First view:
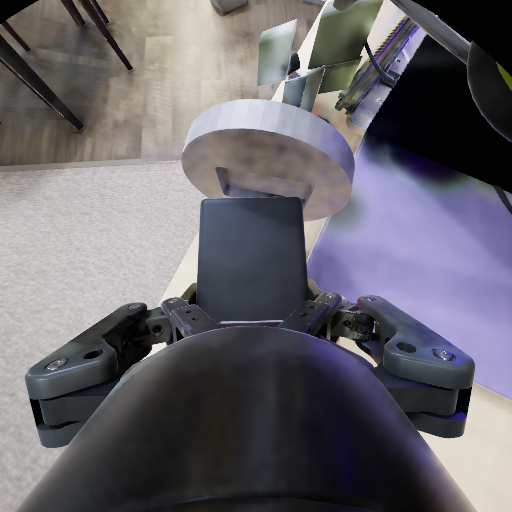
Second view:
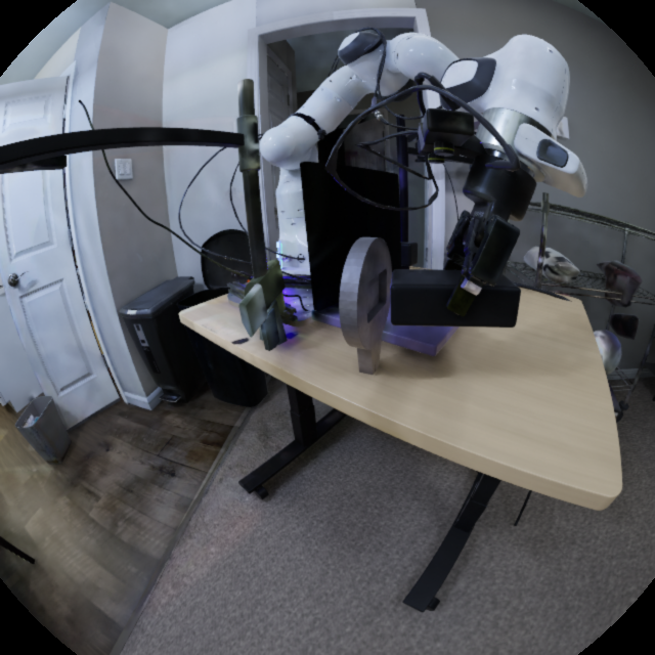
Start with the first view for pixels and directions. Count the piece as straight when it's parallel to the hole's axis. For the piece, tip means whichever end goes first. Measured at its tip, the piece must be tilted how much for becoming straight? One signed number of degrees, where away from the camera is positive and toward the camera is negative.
-4°
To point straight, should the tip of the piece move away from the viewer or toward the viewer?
toward
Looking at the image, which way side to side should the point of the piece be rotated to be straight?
Right
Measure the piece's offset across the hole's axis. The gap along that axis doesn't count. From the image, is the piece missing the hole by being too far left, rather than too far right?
Yes
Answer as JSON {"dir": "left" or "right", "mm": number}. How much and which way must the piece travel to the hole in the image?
{"dir": "right", "mm": 6.3}
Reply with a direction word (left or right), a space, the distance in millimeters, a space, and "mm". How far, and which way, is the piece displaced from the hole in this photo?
left 6.3 mm
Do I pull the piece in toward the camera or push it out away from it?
Push it out away from the camera, 2.0 mm.
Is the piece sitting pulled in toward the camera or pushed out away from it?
Pulled in toward the camera, 2.0 mm.
